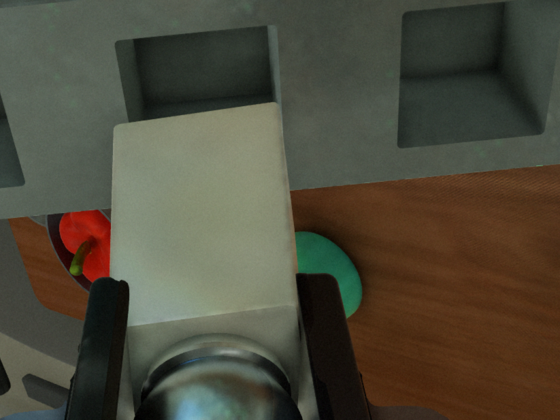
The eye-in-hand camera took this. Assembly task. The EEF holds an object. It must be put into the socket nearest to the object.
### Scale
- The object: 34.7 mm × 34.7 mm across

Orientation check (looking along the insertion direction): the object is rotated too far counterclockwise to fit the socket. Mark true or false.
True

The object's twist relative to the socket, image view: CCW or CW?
CCW

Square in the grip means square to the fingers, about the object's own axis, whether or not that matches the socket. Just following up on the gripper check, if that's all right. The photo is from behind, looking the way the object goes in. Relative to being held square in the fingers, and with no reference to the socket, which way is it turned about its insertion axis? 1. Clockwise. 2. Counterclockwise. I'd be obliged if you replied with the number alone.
2

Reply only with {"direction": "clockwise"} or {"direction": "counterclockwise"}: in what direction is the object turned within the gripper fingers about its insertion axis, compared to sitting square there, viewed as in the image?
{"direction": "counterclockwise"}

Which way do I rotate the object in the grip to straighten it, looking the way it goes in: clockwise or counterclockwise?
clockwise
